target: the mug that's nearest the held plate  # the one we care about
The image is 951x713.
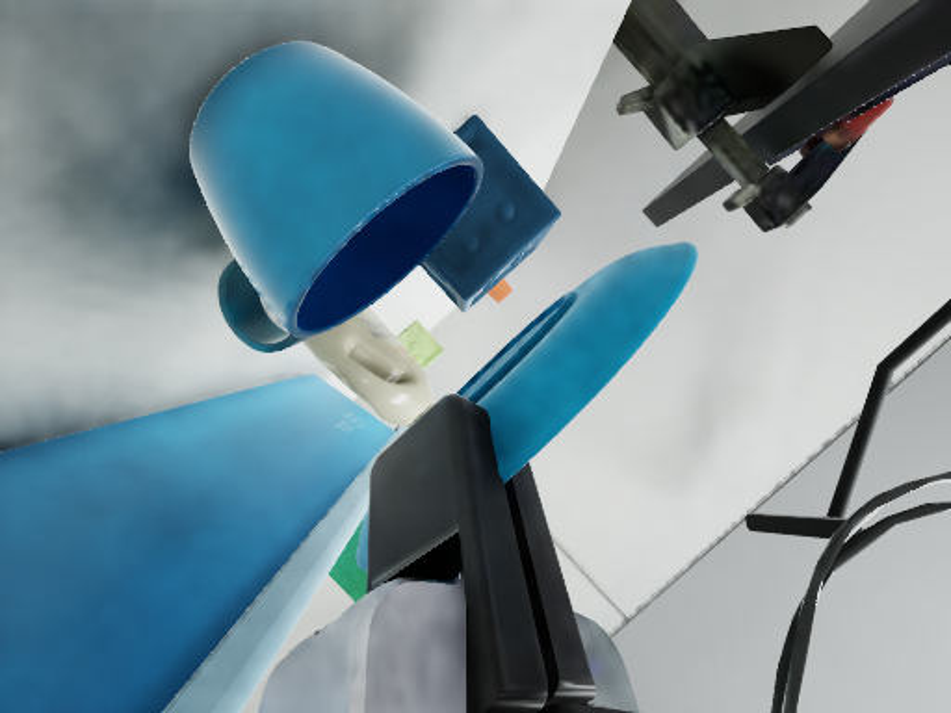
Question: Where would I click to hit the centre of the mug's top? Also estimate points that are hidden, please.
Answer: (393, 255)
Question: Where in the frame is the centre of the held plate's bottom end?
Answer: (488, 367)
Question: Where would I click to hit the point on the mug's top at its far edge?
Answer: (409, 274)
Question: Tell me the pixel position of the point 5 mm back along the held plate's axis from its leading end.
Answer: (503, 382)
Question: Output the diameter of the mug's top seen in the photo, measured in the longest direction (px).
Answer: 258 px
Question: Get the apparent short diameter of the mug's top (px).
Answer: 70 px
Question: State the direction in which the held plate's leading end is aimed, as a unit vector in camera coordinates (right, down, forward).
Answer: [-0.69, -0.72, -0.02]
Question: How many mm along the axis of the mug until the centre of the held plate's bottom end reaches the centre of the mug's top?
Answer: 34.9 mm
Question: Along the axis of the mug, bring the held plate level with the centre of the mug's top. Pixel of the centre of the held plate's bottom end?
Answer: (389, 258)
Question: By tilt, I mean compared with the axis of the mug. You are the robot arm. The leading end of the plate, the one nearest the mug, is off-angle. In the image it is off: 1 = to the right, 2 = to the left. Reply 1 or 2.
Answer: 2
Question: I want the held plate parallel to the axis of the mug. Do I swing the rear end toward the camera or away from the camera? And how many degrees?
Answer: Away, 1°
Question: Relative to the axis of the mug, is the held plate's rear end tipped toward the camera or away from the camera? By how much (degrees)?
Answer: Toward, 1°
